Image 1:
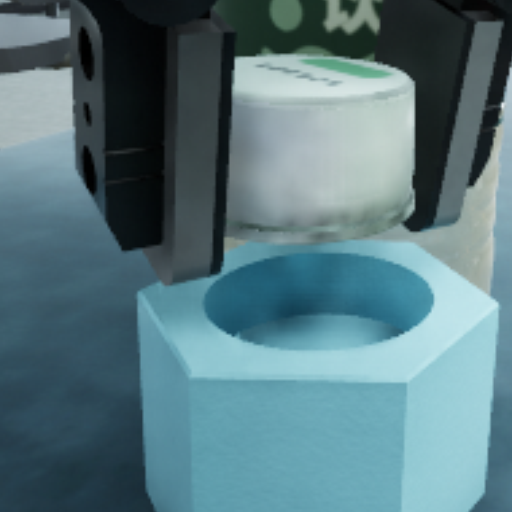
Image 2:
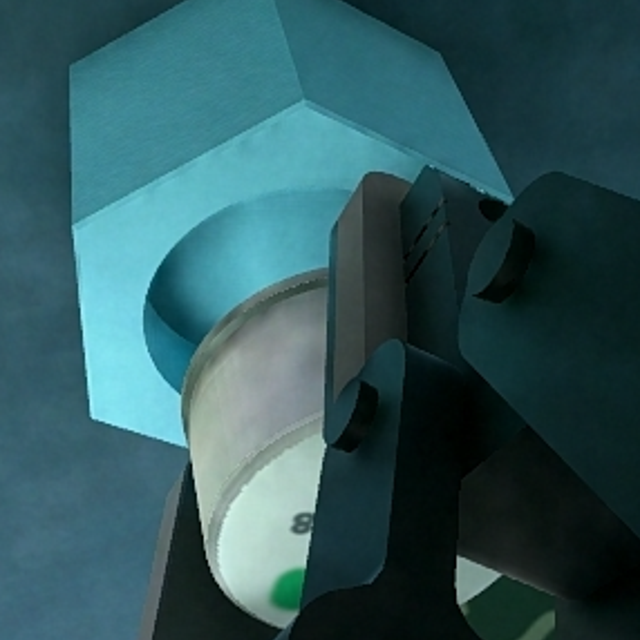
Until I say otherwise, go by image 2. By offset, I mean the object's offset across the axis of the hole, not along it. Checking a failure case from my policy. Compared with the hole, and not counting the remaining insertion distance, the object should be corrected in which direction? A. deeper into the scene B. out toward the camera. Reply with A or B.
A
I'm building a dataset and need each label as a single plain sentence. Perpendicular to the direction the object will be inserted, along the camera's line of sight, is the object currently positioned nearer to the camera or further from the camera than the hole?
It is positioned nearer to the camera.
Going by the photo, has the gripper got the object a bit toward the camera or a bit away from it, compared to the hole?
A bit toward the camera, 1.7 mm.
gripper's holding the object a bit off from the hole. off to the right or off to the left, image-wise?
to the right
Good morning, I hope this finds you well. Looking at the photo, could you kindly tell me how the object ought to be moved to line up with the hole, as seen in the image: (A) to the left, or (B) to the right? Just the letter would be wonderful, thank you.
A
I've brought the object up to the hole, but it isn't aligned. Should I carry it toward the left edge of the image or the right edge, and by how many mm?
The left edge, 2.6 mm
